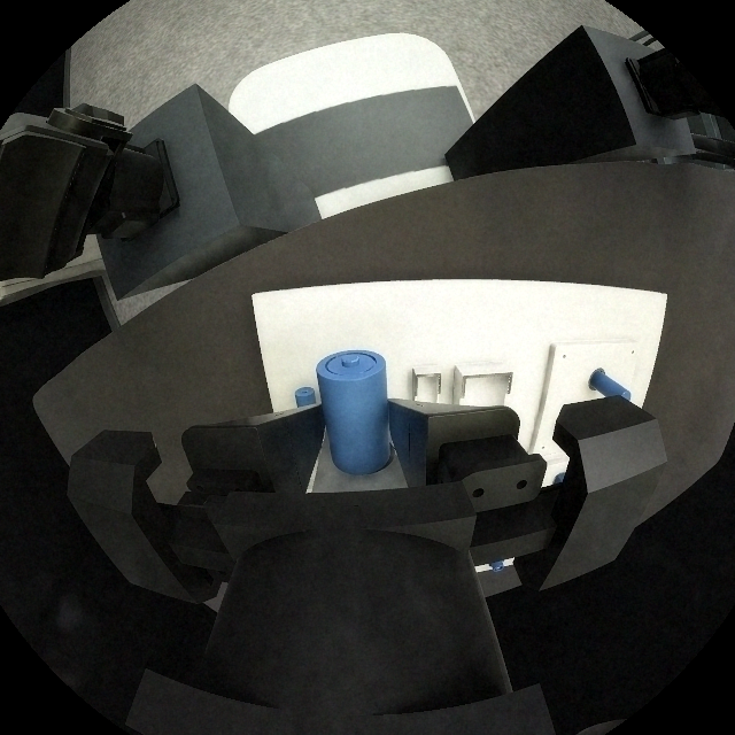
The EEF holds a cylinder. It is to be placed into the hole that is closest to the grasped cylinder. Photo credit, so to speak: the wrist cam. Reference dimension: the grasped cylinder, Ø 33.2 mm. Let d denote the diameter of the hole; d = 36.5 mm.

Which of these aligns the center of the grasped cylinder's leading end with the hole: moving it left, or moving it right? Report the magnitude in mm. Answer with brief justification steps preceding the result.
Leading end at (360, 455), hole at (363, 453)
Gap along the axis ≈ 1.9 mm
Pushed straight in, it lands at (361, 457)
Its miss has a component of 2.9 px left
Scale that way ≈ 1.73 px/mm
Offset = 2.9 / 1.73 = 1.7 mm
So: right, 1.7 mm
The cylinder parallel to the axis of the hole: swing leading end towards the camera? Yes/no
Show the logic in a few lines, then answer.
Leading end at (360, 455)
50 mm back along its center line: (352, 378)
If it were straight, that would be at (350, 375)
The difference has a component of 2.6 px towards the camera
At about 0.83 px/mm, that's 2.6 / 0.83 = 3.1 mm
Its tail end leans asin(3.1 / 50) = 4° that way, so its leading end points away from the camera
So: yes
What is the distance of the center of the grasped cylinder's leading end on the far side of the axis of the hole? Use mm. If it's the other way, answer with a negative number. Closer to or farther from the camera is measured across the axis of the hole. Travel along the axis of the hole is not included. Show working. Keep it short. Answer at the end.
Leading end at (360, 455), hole at (363, 453)
Gap along the axis ≈ 1.9 mm
Pushed straight in, it lands at (361, 457)
Its miss has a component of 3.7 px towards the camera
Scale that way ≈ 1.07 px/mm
Offset = 3.7 / 1.07 = 3.5 mm
So: -3.5
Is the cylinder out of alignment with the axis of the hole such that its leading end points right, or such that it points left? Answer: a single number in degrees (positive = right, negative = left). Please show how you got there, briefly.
Leading end at (360, 455)
50 mm back along its center line: (352, 378)
If it were straight, that would be at (350, 375)
The difference has a component of 1.7 px right
At about 2.06 px/mm, that's 1.7 / 2.06 = 0.8 mm
Its tail end leans asin(0.8 / 50) = 1° that way, so its leading end points left
So: -1
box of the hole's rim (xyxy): [332, 435, 394, 474]
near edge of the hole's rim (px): (366, 474)
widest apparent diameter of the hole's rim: 62 px
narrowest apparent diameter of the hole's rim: 39 px
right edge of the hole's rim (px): (394, 449)
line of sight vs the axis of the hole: 51°
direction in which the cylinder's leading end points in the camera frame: [0.07, 0.90, 0.44]
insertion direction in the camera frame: [0.09, 0.92, 0.38]
